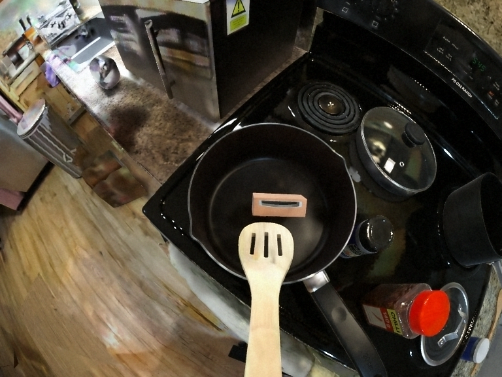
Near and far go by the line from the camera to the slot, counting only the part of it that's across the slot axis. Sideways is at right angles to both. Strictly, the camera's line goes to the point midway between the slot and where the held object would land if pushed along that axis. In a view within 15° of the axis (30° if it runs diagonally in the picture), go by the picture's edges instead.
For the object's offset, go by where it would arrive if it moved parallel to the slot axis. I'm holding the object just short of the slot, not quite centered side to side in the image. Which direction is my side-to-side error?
Leftward.
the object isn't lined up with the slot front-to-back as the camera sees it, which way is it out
back, away from the camera
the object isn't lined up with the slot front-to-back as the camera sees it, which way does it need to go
forward, toward the camera
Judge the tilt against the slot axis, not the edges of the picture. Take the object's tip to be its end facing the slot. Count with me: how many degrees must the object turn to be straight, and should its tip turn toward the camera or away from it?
8 degrees, away from the camera.
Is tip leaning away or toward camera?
toward
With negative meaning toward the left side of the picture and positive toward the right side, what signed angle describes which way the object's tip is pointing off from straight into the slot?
+10°
